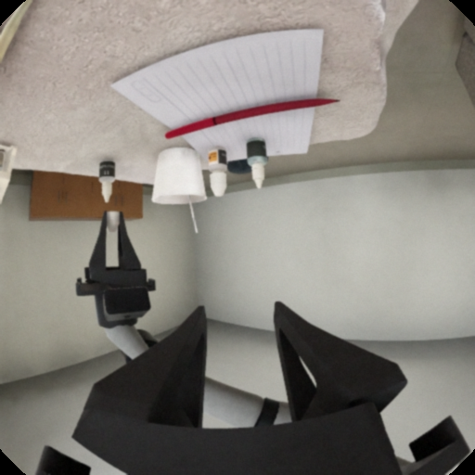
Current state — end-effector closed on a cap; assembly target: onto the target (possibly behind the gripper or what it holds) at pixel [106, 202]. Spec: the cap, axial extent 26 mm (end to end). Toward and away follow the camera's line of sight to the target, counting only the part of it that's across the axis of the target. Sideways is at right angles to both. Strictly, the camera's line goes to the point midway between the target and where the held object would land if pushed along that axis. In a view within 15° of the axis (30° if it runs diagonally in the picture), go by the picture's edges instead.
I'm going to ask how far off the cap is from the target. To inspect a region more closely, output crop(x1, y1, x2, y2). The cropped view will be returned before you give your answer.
crop(60, 160, 160, 260)
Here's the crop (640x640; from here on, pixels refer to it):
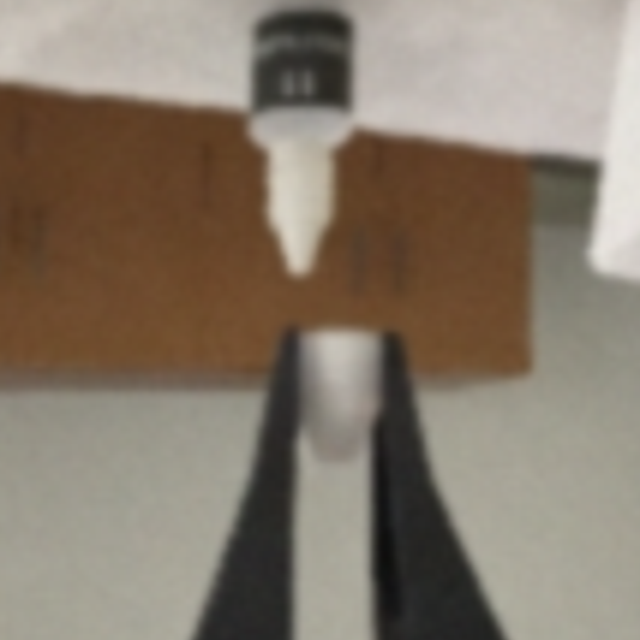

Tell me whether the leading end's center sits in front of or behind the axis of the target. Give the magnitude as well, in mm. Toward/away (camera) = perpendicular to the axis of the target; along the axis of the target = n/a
Hard to tell from this view: somewhere between 15 mm in front and 13 mm behind. I'd look again from closer, or from another side.

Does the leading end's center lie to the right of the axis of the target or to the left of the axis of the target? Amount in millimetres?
8 mm right
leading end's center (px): (336, 336)
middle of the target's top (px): (300, 273)
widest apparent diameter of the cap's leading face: 90 px
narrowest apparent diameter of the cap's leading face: 13 px
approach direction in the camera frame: [-0.05, -1.00, -0.01]
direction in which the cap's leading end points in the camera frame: [-0.05, -1.00, 0.01]
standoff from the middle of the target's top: 12 mm
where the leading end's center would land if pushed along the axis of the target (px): (336, 280)
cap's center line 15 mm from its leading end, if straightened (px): (338, 409)
